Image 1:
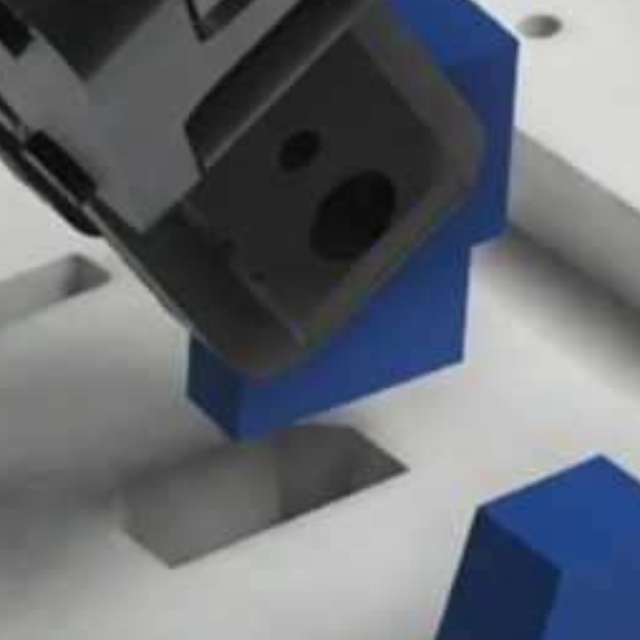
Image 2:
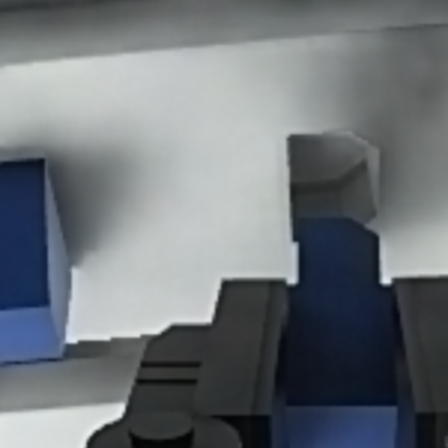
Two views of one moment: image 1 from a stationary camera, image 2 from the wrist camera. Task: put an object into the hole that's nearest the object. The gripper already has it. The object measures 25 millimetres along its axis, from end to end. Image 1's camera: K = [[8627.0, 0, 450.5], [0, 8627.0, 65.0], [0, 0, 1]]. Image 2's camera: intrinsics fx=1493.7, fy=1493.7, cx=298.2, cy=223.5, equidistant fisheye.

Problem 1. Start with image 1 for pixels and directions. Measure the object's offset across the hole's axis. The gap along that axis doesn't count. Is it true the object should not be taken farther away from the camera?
Yes

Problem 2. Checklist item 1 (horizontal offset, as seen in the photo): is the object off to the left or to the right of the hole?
Right

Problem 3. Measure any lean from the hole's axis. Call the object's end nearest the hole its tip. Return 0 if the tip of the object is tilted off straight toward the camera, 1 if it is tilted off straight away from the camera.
1

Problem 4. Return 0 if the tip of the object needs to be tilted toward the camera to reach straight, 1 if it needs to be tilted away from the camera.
0

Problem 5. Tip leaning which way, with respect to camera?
Away from the camera.

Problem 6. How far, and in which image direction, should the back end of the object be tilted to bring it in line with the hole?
5° to the left

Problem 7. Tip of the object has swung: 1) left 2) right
1

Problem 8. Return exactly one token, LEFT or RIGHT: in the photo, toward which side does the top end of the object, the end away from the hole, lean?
RIGHT
